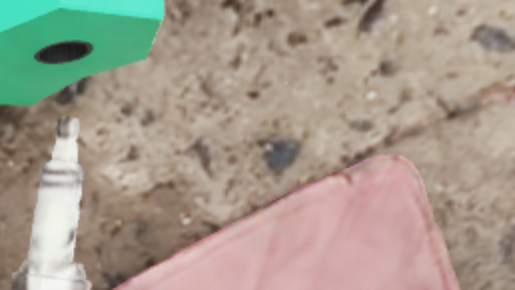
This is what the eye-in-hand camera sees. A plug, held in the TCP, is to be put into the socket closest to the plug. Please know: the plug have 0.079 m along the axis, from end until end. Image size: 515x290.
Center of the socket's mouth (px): (63, 52)
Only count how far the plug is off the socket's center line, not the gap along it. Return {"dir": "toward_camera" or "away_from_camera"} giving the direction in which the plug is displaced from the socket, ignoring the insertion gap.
{"dir": "toward_camera"}
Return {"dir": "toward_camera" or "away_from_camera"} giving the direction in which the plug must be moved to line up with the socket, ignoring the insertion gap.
{"dir": "away_from_camera"}
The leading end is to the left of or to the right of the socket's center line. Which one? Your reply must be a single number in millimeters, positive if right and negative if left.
+0.6
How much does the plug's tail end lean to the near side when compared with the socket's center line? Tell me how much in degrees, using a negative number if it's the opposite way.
+5
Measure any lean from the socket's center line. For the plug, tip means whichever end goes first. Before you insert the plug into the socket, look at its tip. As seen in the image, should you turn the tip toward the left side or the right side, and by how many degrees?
The left side, 10 degrees
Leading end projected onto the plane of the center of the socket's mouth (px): (65, 38)
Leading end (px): (68, 120)
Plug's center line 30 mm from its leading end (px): (52, 242)
